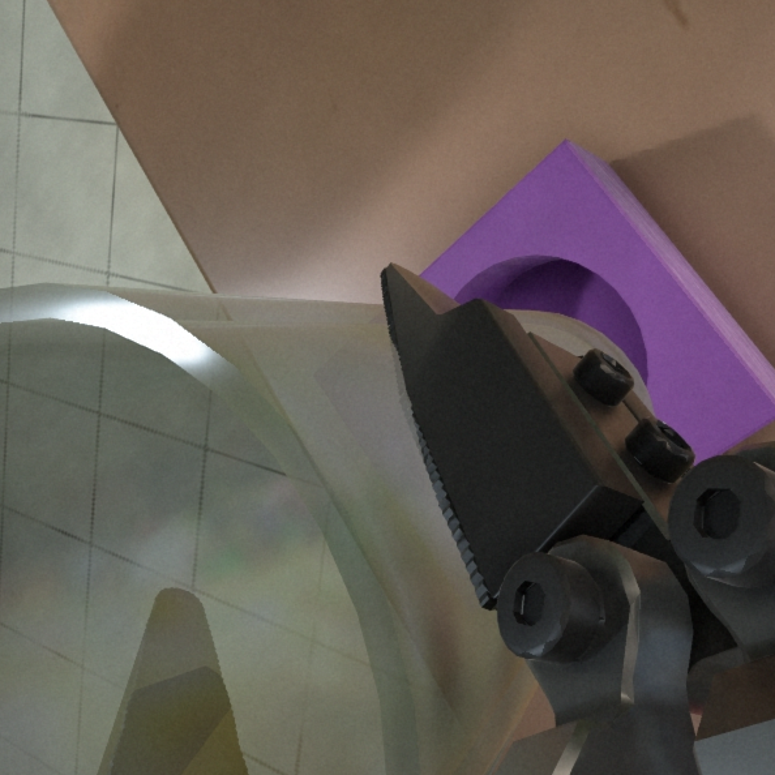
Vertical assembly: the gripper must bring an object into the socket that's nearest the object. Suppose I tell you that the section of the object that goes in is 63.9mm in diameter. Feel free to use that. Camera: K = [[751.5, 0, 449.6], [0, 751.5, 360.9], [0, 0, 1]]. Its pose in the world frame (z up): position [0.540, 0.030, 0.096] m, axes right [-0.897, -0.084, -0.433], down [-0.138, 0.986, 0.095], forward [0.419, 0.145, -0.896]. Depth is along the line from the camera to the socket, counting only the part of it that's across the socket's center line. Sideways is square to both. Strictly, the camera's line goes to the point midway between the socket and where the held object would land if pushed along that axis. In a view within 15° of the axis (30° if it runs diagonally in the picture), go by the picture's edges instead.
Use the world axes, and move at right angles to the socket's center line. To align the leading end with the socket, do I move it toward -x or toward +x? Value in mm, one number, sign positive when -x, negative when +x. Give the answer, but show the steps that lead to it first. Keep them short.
Move toward the bottom of the picture ≈ -16.2 mm, along [-0.51, 0.86, 0.00]
Move away from the viewer ≈ 5.2 mm, along [0.86, 0.51, 0.00]
x: -16.2 × -0.51 + 5.2 × 0.86 = 12.7 mm
Final answer: -12.7

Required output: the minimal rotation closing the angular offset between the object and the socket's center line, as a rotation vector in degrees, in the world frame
[-1, 1, 0]

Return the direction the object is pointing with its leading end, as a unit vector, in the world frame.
[0.02, 0.02, -1.00]

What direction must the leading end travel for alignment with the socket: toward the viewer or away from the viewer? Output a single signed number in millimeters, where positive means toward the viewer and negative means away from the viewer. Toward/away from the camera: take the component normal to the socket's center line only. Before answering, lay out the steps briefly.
Leading end at (532, 433), socket at (533, 368)
Gap along the axis ≈ 33.7 mm
Pushed straight in, it lands at (570, 412)
Its miss has a component of 16.5 px toward the viewer
Scale that way ≈ 3.21 px/mm
Offset = 16.5 / 3.21 = 5.1 mm
Final answer: -5.1

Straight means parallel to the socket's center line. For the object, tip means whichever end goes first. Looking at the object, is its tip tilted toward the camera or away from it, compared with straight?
away
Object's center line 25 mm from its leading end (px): (497, 452)
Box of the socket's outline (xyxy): [433, 254, 648, 478]
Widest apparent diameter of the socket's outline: 224 px
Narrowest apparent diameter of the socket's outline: 211 px
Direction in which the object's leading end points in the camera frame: [0.41, -0.08, 0.91]
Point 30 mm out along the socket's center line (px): (495, 380)
